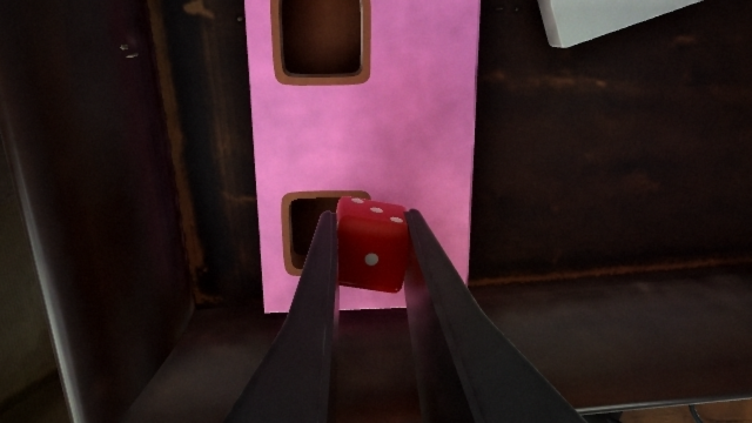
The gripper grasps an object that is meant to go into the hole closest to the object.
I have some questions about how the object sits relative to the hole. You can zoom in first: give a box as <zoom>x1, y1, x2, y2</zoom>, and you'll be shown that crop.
<zoom>220, 70, 510, 360</zoom>
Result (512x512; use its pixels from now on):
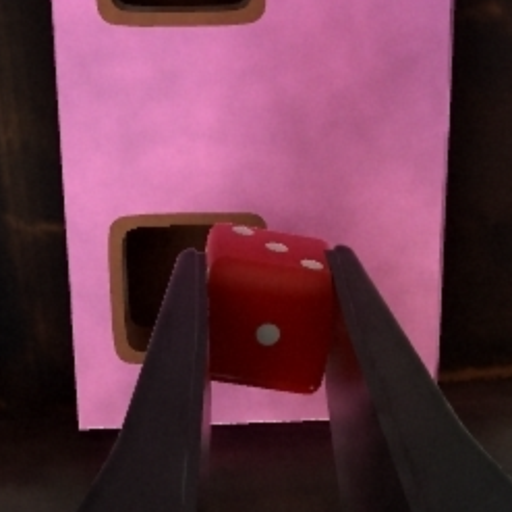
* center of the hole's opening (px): (190, 289)
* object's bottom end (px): (260, 281)
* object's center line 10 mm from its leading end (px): (265, 315)
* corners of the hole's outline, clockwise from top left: (119, 227), (255, 223), (257, 349), (126, 353)
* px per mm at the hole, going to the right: 7.7
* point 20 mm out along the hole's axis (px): (190, 348)
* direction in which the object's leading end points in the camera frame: [-0.07, -0.35, 0.93]
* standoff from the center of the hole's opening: 10.0 mm
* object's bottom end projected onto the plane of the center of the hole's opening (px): (255, 256)
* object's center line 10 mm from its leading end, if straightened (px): (266, 311)
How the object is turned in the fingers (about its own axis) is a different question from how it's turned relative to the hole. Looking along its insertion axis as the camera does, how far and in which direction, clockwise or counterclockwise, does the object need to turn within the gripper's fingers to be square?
It needs to turn 12° counterclockwise in the fingers.
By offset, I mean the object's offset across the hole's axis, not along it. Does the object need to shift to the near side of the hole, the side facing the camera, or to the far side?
far
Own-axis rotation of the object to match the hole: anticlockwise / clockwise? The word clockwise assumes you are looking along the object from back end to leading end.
anticlockwise
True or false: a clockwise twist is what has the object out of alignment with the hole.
True
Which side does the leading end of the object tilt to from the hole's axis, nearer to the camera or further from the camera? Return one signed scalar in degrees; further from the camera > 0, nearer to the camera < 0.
-3
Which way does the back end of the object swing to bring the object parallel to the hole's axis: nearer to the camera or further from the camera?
nearer
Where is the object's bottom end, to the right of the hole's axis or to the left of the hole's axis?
right
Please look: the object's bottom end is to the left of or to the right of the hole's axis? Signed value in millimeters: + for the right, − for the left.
8.9
